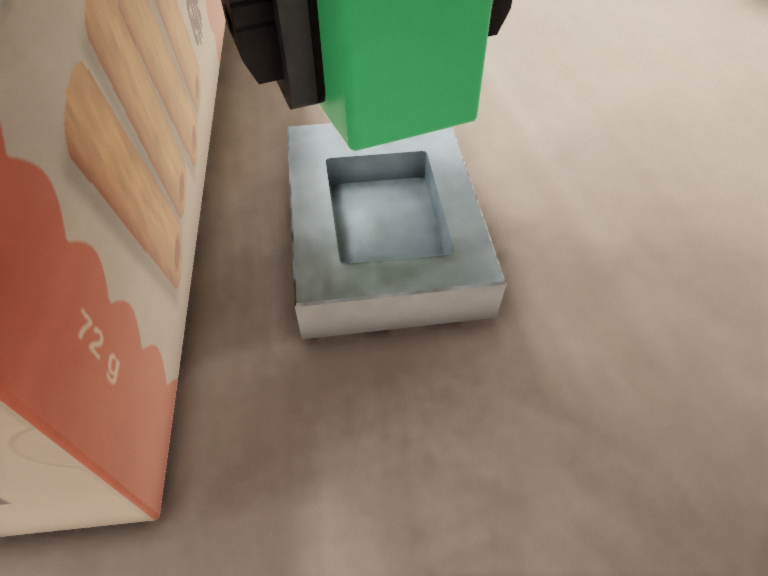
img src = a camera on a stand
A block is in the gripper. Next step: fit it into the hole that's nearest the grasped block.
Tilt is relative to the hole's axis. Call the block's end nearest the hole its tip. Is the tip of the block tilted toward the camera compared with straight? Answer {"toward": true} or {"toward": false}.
{"toward": true}
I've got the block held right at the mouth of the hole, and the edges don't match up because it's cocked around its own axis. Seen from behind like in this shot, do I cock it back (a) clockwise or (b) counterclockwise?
a
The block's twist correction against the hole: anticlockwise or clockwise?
The twist correction is clockwise.
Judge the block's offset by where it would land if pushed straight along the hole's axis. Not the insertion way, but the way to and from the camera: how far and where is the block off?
1 mm too close to the camera
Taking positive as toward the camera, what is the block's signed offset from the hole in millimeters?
+1 mm
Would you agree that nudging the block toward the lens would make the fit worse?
Yes
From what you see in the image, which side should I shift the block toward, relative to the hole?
The right
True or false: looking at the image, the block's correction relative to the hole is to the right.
True
